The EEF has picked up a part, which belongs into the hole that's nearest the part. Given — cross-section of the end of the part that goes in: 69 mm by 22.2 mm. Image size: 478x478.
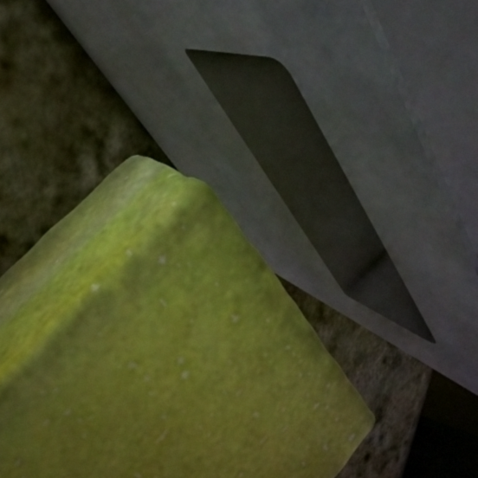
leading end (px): [273, 294]
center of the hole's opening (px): [322, 211]
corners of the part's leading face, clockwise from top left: [135, 144], [207, 175], [386, 419], [310, 363]
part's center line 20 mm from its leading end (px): [194, 381]
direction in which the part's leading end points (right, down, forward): [0.69, -0.70, 0.20]
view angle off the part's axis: 80 degrees
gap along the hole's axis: 19 mm
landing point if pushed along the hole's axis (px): [340, 220]

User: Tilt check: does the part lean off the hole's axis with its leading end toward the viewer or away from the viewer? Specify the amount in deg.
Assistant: away, 1 degree

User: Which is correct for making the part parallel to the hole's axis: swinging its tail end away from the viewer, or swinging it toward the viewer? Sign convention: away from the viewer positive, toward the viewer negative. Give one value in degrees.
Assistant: 1

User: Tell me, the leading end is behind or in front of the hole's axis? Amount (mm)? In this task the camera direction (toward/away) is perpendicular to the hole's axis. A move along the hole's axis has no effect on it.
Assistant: in front, 3 mm

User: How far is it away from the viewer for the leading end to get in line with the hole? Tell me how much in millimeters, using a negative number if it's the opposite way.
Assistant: 3
